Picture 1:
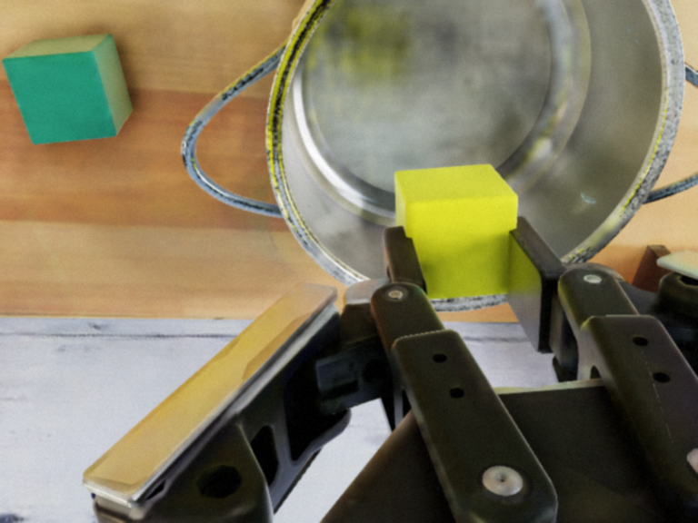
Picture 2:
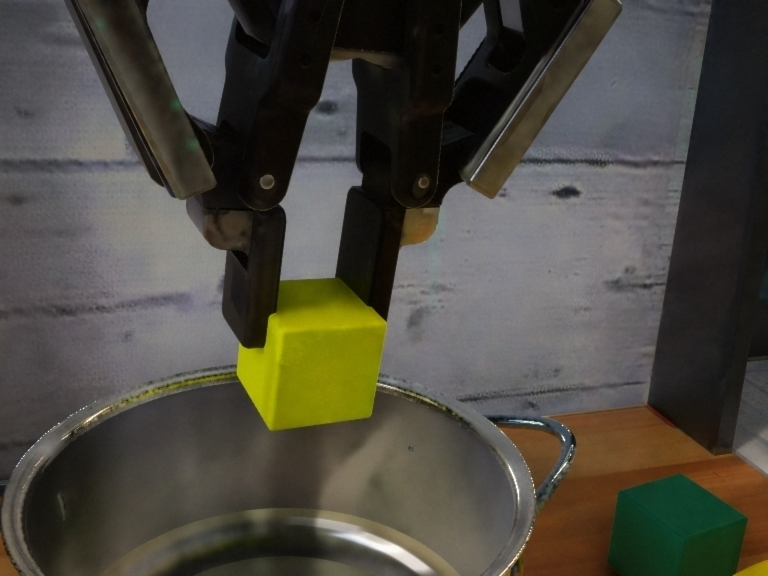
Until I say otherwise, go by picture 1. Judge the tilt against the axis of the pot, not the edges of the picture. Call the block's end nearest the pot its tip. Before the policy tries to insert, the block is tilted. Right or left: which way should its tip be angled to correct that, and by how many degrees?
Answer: Left, 4 degrees
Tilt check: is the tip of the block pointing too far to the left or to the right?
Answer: right
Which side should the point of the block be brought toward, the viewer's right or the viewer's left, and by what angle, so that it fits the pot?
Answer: The viewer's left, 4°
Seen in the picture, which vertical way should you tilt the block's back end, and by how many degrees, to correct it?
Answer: Down, 7°
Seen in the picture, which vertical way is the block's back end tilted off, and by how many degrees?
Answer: Up, 7°
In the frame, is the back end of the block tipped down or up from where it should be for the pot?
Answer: up
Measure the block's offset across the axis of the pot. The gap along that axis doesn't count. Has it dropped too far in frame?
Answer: Yes
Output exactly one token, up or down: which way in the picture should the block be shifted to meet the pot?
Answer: up
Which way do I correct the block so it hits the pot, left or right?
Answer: right
